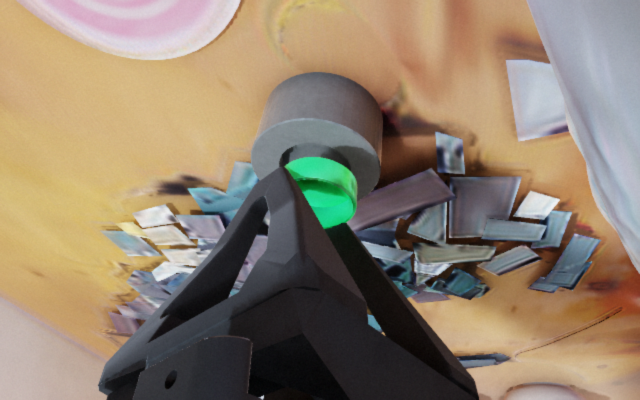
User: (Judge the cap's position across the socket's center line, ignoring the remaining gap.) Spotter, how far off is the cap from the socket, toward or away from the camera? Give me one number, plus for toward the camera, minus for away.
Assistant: +15.6 mm
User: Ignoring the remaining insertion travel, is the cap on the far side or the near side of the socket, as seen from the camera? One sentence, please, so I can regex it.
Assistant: It is on the near side.
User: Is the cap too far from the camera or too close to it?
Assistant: Too close to the camera, by 15.6 mm.
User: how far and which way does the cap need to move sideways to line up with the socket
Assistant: 2.2 mm left
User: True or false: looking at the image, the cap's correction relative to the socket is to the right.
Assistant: False
